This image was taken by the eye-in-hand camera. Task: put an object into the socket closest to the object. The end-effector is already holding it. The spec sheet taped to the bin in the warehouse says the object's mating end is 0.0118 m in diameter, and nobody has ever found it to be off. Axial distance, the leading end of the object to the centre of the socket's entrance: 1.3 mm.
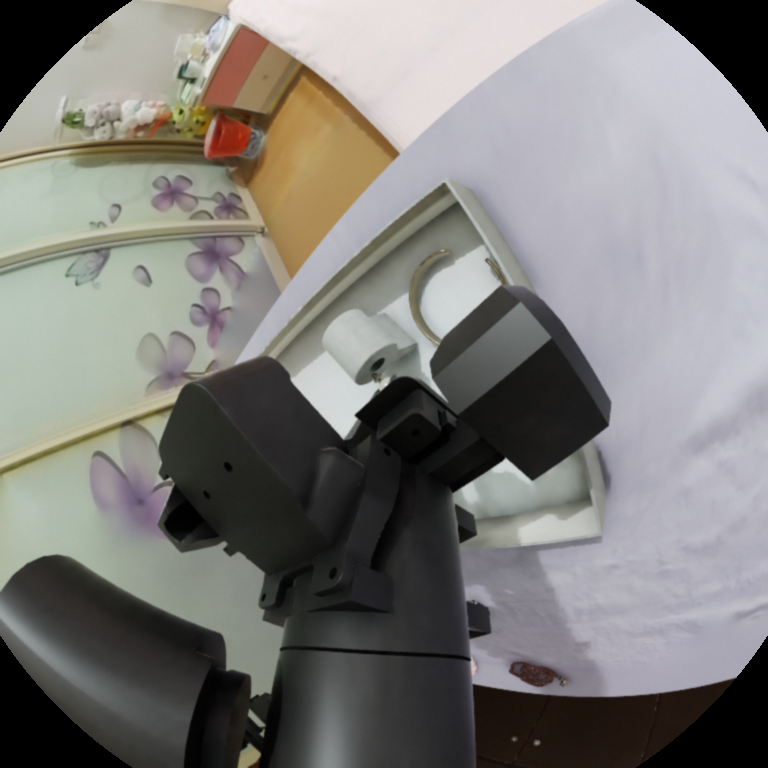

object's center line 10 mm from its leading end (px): (384, 383)
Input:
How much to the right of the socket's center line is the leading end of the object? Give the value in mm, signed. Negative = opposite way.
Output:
-6
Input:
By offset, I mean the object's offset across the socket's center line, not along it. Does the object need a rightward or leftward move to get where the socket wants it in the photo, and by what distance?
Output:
Rightward, 6 mm
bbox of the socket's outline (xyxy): [369, 357, 384, 372]
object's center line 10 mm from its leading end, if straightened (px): (383, 385)
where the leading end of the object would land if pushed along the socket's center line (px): (371, 372)
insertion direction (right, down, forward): [-0.65, -0.69, 0.31]
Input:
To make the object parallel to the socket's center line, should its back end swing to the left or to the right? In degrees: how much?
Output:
7 degrees left
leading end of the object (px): (372, 374)
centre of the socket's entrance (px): (377, 365)
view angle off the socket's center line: 69 degrees
